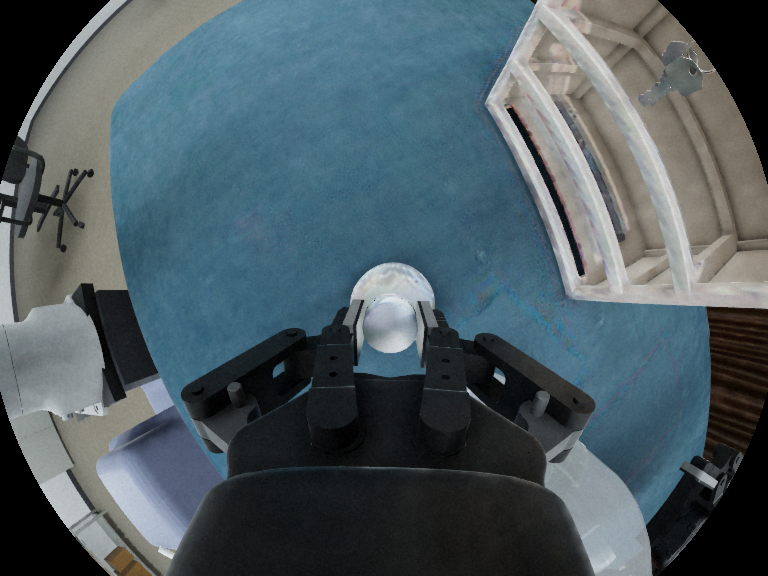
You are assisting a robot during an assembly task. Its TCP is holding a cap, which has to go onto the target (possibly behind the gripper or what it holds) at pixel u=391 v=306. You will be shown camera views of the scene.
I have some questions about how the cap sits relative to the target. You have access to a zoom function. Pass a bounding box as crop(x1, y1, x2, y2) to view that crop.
crop(280, 210, 450, 380)
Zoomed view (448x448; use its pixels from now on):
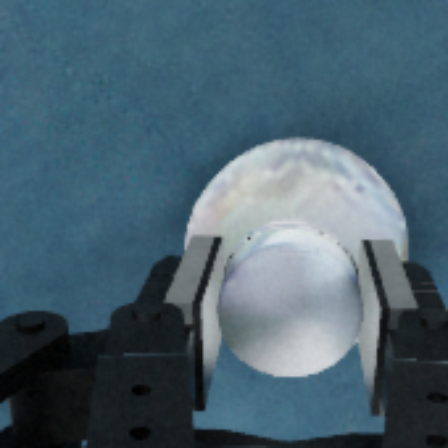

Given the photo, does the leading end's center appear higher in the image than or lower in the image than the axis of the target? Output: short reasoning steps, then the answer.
Leading end at (291, 280), target at (293, 254)
Gap along the axis ≈ 25.5 mm
Pushed straight on, it lands at (291, 270)
Its miss has a component of 16.0 px toward the bottom of the picture
Scale that way ≈ 3.8 px/mm
Offset = 16.0 / 3.8 = 4.2 mm
Answer: Lower

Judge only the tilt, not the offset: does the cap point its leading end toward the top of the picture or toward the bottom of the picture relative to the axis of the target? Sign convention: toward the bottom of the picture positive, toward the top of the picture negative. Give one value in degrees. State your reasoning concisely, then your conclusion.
Leading end at (291, 280)
10 mm back along its center line: (290, 298)
If it were straight, that would be at (291, 285)
The difference has a component of 13.1 px toward the bottom of the picture
At about 4.64 px/mm, that's 13.1 / 4.64 = 2.8 mm
Its tail end leans asin(2.8 / 10) = 16° that way, so its leading end points toward the top of the picture
Answer: -16

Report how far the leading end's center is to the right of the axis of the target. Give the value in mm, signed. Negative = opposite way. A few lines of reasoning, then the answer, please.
Leading end at (291, 280), target at (293, 254)
Gap along the axis ≈ 25.5 mm
Pushed straight on, it lands at (291, 270)
Its miss has a component of 1.8 px to the left
Scale that way ≈ 3.82 px/mm
Offset = 1.8 / 3.82 = 0.5 mm
Answer: -0.5
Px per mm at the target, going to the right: 3.8
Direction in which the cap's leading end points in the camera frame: [0.04, -0.28, 0.96]
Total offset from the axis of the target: 4.2 mm
